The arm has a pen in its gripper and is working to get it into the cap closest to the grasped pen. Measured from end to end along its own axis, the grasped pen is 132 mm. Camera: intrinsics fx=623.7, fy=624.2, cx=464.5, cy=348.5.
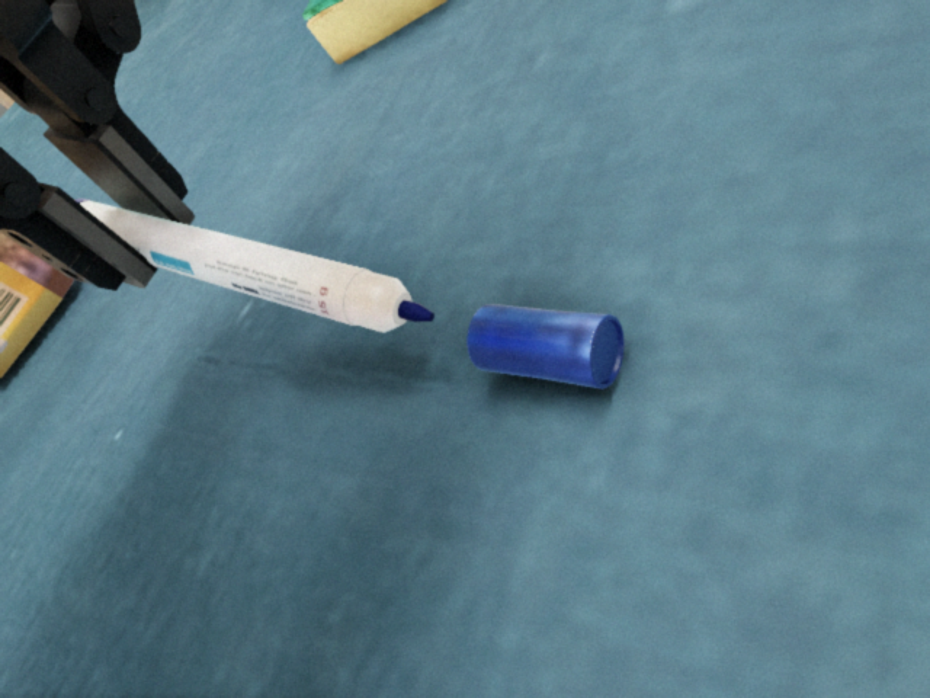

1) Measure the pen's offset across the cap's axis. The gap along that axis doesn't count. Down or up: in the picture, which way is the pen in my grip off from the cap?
up
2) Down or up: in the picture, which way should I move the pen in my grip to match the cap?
down
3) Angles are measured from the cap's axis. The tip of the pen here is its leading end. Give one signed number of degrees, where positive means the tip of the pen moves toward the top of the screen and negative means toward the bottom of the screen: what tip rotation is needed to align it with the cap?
8
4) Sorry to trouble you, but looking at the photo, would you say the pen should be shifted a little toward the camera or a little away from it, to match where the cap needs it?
away
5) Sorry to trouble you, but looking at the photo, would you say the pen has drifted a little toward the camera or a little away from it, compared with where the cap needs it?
toward
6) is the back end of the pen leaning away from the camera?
no
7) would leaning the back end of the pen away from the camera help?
yes
